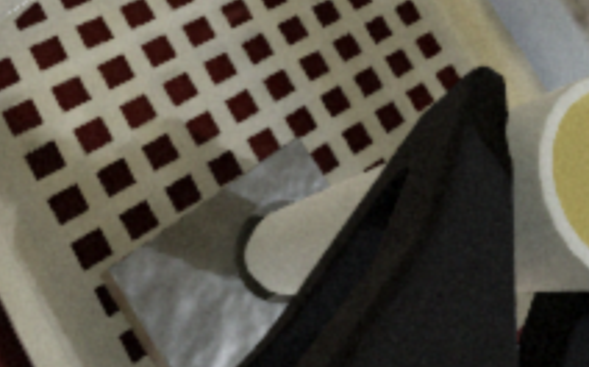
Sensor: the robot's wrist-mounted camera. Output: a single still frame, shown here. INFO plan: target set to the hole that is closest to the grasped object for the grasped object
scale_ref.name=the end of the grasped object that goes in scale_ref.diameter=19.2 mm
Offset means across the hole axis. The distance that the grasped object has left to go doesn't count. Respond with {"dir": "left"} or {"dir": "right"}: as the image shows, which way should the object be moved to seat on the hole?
{"dir": "right"}

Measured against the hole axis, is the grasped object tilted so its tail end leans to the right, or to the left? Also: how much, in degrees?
0 degrees

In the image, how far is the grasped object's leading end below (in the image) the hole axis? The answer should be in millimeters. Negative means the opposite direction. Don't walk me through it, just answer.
+1.0
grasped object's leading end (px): [274, 253]
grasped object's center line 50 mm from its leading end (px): [333, 240]
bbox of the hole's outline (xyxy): [234, 199, 330, 304]
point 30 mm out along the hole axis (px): [315, 242]

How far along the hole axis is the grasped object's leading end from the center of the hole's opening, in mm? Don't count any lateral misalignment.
Can't tell exactly from nearly end-on: probably 0 to 16 mm. A look from the side would help.
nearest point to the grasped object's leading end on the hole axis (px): [286, 249]
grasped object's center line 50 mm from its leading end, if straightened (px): [332, 239]
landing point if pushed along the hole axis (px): [271, 254]
